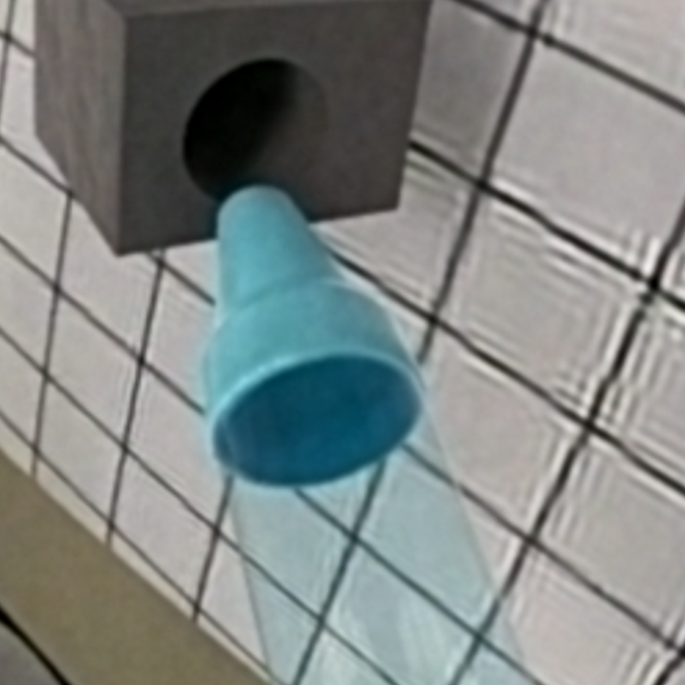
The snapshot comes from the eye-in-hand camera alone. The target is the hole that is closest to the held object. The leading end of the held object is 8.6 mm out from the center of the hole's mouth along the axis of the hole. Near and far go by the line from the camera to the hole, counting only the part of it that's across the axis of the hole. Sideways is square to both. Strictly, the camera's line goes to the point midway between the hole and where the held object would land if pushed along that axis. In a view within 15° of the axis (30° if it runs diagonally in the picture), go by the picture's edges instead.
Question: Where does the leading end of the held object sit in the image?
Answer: (254, 211)

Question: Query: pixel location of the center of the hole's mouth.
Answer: (257, 133)

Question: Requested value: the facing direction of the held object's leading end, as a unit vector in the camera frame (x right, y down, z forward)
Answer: [-0.23, -0.72, 0.66]

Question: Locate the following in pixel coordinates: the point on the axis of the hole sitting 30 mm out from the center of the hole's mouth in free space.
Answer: (343, 216)

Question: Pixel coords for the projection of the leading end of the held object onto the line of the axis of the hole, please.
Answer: (279, 154)

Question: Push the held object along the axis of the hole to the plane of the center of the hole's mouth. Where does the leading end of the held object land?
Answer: (233, 188)

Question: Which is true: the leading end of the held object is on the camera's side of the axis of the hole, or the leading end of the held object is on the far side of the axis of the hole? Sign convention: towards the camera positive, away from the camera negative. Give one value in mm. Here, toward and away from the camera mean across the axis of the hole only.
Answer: -4.9

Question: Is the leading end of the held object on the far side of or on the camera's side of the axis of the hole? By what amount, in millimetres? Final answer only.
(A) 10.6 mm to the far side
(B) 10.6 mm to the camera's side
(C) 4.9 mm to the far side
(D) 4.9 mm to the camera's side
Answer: C

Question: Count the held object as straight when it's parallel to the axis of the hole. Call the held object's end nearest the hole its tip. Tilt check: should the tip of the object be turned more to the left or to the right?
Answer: left

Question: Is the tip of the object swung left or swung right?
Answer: It's swung right.
